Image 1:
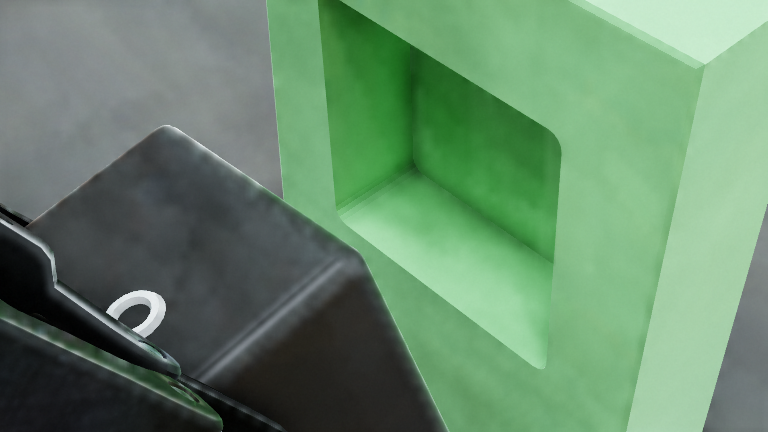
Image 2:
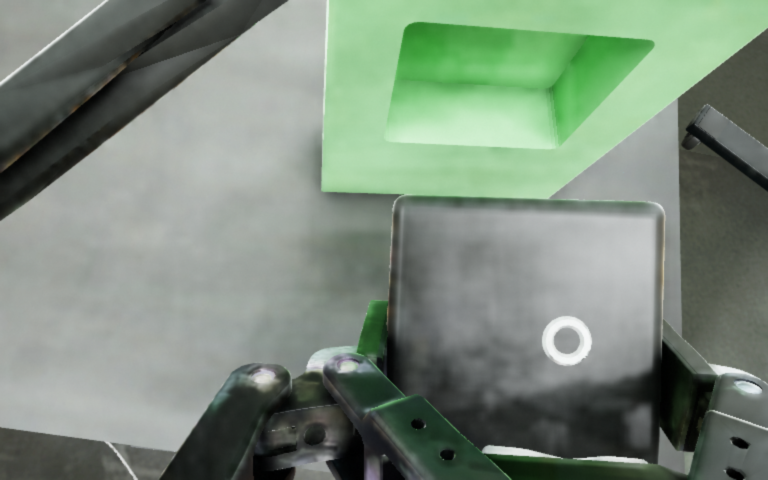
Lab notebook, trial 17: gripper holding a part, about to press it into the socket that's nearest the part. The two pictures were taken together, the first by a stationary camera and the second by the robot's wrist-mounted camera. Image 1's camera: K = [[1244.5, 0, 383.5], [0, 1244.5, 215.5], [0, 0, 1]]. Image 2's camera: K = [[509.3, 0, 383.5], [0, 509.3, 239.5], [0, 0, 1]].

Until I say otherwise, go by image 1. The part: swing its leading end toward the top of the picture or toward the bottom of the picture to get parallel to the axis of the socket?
Down

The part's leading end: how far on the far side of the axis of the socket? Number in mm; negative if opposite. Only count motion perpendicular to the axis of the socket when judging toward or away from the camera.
2

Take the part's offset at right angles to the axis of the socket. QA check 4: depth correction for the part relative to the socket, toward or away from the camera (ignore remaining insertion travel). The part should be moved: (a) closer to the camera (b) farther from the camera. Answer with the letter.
a

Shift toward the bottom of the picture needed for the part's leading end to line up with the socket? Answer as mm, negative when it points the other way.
-6

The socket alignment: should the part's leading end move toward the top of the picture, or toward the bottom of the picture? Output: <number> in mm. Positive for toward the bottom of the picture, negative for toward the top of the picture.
-6

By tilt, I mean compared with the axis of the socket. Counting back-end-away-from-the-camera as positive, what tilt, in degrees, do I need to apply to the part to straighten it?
-11.0 degrees

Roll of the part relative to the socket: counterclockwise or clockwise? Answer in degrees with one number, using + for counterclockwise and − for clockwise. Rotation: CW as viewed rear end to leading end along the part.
11.2
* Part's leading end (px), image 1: (318, 291)
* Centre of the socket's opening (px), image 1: (432, 183)
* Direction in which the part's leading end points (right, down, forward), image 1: [0.73, -0.61, 0.31]
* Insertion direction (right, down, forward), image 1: [0.73, -0.48, 0.49]
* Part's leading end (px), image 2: (510, 210)
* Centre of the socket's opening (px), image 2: (498, 99)
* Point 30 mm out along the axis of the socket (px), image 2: (505, 179)
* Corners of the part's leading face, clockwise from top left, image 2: (397, 192), (676, 200), (588, 223), (404, 217)
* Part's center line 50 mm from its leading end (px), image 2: (506, 359)
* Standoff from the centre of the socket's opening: 39 mm
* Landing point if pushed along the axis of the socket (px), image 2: (502, 107)
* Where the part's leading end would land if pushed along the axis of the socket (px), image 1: (442, 206)

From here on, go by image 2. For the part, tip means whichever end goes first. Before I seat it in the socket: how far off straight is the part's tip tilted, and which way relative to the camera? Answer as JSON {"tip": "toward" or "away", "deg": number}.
{"tip": "toward", "deg": 11.1}

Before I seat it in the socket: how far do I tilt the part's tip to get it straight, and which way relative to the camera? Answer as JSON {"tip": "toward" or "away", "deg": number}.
{"tip": "away", "deg": 11.1}
